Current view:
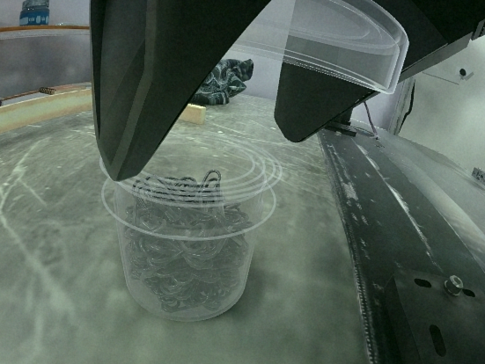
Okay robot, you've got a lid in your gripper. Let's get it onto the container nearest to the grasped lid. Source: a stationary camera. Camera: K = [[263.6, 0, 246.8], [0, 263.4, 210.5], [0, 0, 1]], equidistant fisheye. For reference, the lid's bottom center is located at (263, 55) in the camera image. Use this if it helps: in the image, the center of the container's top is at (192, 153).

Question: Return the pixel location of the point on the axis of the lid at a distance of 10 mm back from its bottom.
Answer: (273, 15)

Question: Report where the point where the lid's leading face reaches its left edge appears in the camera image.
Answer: (137, 37)

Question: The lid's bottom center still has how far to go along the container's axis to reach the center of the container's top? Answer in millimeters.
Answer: 32.9 mm

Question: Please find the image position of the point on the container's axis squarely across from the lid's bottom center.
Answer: (204, 50)

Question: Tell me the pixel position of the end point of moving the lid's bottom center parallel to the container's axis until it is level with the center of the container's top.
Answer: (240, 183)

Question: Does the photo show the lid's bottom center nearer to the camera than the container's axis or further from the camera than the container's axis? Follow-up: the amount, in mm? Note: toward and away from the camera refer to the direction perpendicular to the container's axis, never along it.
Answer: 18.7 mm nearer

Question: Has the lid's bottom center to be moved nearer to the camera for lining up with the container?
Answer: No

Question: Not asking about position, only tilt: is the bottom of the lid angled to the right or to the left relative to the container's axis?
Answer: Left

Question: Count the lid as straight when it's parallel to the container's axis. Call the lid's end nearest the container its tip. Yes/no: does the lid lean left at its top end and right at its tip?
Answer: no

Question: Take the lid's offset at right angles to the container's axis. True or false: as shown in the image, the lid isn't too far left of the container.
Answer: True

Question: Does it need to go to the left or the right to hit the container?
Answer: left
